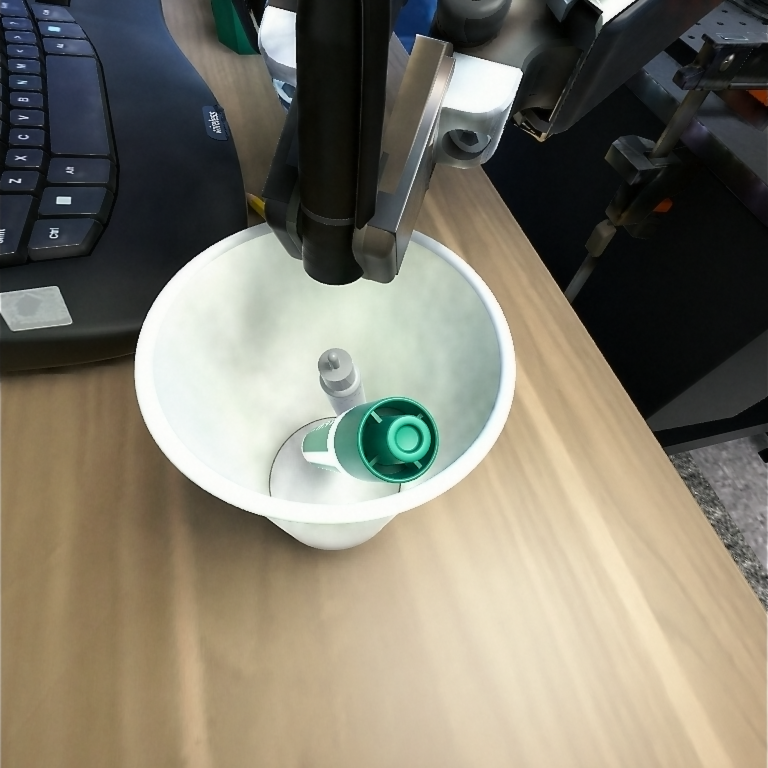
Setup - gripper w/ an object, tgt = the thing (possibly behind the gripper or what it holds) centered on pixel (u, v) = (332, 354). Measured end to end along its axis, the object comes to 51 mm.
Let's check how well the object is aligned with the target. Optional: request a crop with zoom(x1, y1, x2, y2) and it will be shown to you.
zoom(180, 40, 530, 390)
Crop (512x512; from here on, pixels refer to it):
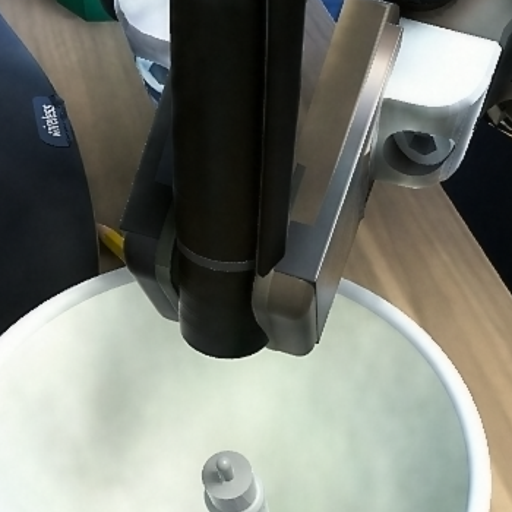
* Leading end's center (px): x=226, y=327
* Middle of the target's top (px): x=223, y=460
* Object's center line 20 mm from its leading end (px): x=229, y=181
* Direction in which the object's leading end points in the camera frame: [-0.11, 0.56, 0.82]
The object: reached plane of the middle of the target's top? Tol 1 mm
No
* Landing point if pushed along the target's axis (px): x=226, y=445
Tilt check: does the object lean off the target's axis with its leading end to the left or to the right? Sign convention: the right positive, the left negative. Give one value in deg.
-1
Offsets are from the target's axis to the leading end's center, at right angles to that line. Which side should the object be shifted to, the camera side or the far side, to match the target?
The camera side, 3.1 mm.
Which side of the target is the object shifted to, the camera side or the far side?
The far side, 3.1 mm.
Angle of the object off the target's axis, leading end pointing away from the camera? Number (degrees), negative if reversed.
-3
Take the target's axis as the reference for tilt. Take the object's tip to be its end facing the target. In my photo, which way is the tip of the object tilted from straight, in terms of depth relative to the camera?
Toward the camera
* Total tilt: 3 degrees
